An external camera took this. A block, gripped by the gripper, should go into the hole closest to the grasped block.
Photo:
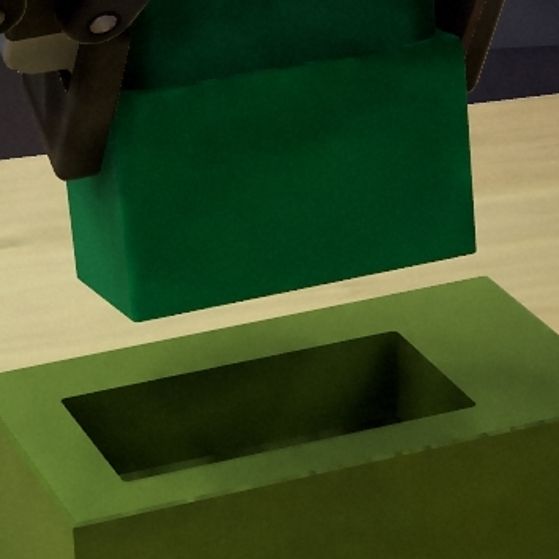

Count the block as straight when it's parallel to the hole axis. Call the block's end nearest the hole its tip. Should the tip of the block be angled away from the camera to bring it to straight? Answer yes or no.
yes
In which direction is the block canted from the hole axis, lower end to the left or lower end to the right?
right
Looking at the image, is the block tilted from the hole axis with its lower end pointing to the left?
no
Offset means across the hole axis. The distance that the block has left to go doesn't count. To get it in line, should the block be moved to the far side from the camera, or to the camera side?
To the camera side, 2.0 mm.
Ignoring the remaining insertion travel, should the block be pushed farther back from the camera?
No.
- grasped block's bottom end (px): [275, 265]
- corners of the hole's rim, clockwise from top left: [59, 399], [395, 330], [478, 405], [123, 482]
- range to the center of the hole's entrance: 47.8 cm
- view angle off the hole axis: 63 degrees
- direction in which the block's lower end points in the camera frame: [0.09, 0.94, 0.33]
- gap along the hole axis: 25.4 mm
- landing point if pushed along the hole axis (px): [278, 397]
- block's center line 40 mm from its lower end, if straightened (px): [269, 45]
